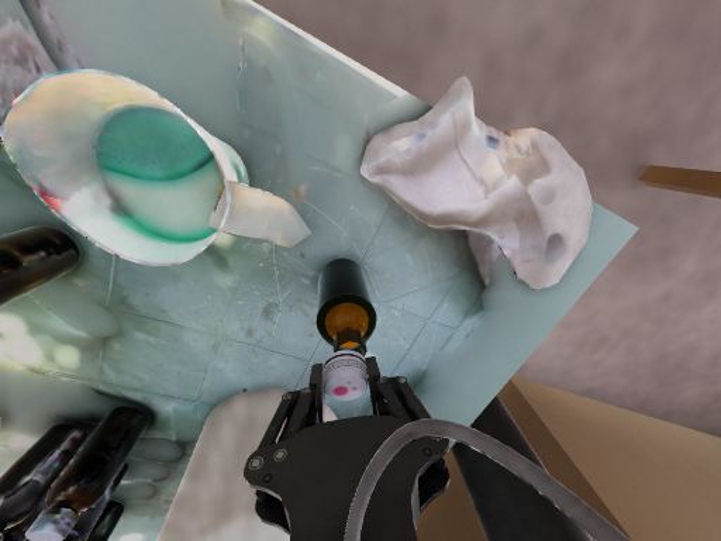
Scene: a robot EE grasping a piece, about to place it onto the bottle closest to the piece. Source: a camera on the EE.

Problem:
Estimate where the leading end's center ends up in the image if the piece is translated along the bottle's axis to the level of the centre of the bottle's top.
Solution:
x=344, y=357
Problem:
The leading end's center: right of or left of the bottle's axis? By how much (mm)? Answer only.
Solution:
left, 5 mm
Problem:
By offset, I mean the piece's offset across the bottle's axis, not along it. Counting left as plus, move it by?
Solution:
-5 mm
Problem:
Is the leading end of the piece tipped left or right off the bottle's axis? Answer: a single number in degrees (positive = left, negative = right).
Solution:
-1
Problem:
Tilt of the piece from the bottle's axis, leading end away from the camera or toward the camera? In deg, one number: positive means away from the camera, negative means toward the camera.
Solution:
-7
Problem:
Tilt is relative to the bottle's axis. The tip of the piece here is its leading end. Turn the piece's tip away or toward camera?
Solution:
away
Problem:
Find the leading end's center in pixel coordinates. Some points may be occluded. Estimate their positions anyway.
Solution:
x=344, y=364
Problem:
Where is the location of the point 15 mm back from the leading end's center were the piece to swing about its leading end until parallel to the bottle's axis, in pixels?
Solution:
x=346, y=381
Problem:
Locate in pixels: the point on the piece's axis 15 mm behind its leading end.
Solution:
x=345, y=383
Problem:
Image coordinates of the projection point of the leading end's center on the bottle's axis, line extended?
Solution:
x=351, y=359
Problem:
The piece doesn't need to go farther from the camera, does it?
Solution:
No, it doesn't.
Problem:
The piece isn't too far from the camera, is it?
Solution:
Yes, it is.
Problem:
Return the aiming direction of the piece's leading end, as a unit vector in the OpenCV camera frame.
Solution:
[-0.11, -0.54, 0.84]
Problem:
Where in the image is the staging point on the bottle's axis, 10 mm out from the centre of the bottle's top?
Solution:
x=351, y=363
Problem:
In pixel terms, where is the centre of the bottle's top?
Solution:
x=350, y=352
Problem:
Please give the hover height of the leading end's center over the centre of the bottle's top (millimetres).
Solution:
7 mm
